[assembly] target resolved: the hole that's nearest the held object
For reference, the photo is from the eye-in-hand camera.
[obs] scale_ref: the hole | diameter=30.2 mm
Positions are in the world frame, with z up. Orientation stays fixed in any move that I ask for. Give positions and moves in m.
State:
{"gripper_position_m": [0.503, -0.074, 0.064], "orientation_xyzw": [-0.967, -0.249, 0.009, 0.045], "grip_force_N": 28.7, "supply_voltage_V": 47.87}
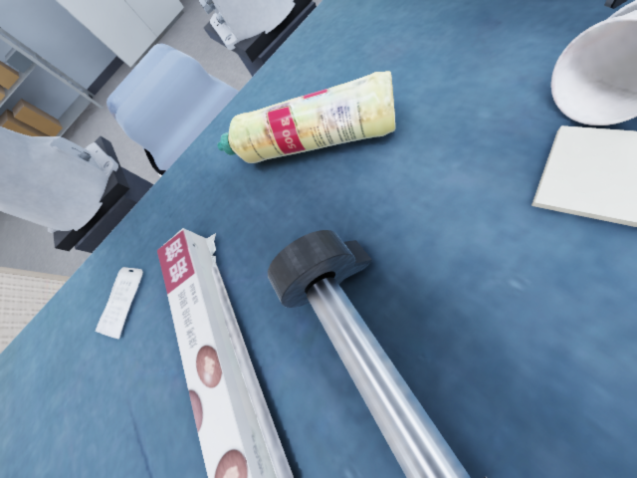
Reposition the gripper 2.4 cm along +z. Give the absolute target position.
[0.503, -0.074, 0.088]
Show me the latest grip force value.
28.7 N
